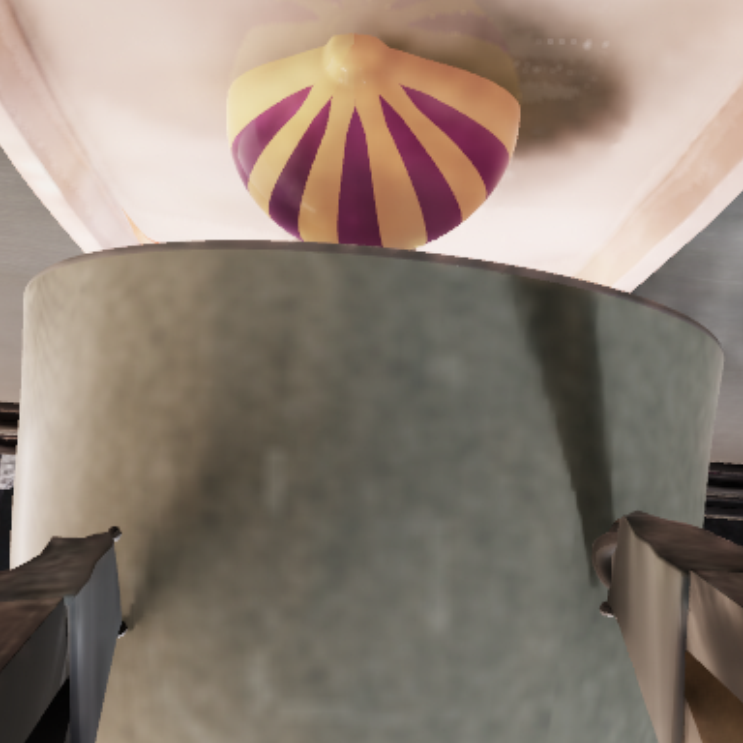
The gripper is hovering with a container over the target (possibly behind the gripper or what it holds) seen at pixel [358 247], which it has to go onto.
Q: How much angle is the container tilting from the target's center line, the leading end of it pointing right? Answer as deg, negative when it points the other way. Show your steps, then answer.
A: Leading end at (369, 336)
50 mm back along its center line: (346, 610)
If it were straight, that would be at (346, 610)
The difference has a component of 0.2 px left
At about 5.61 px/mm, that's 0.2 / 5.61 = 0.0 mm
Its back end leans asin(0.0 / 50) = 0° that way
So: 0

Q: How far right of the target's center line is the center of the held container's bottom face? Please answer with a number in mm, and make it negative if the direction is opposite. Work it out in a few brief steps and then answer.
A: Leading end at (369, 336), target at (358, 247)
Gap along the axis ≈ 17.8 mm
Pushed straight on, it lands at (377, 243)
Its miss has a component of 18.5 px right
Scale that way ≈ 5.29 px/mm
Offset = 18.5 / 5.29 = 3.5 mm
So: 3.5

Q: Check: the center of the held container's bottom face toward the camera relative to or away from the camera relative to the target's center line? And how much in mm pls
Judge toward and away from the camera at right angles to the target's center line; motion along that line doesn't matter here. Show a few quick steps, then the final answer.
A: Leading end at (369, 336), target at (358, 247)
Gap along the axis ≈ 17.8 mm
Pushed straight on, it lands at (377, 243)
Its miss has a component of 5.6 px toward the camera
Scale that way ≈ 1.55 px/mm
Offset = 5.6 / 1.55 = 3.6 mm
So: 3.6 mm toward
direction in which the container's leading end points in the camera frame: [0.09, -0.99, 0.14]
